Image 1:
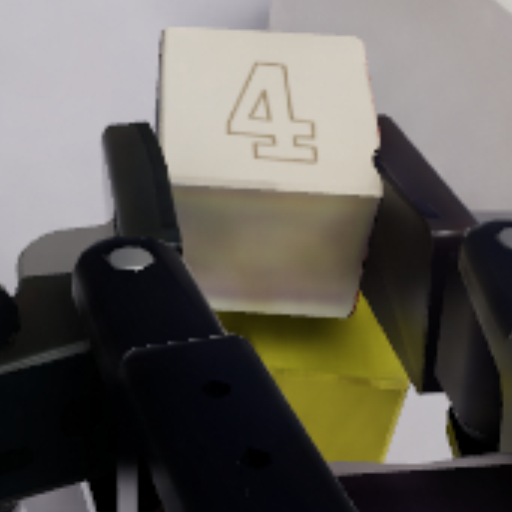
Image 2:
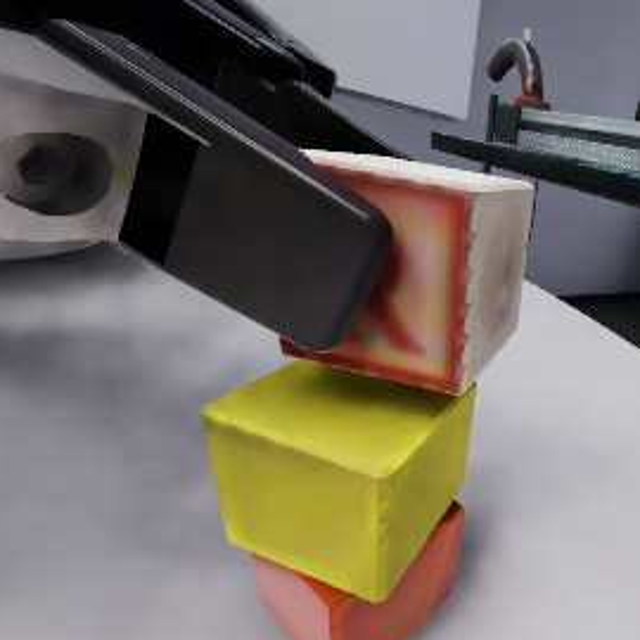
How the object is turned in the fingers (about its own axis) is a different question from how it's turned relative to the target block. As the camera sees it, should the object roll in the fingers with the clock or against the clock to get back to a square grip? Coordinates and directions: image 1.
against the clock
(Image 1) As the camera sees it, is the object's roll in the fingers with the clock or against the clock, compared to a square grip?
with the clock
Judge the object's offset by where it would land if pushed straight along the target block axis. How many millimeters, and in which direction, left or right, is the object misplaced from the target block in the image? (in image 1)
10.0 mm, left
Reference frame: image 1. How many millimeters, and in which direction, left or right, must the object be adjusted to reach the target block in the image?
10.0 mm, right
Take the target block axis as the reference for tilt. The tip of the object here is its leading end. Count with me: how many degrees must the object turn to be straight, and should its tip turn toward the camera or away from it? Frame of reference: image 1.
2.9 degrees, toward the camera.
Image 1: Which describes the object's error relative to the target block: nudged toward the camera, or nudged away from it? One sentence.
It's nudged away from the camera.
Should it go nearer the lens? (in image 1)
Yes
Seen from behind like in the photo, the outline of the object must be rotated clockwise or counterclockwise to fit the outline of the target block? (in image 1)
clockwise
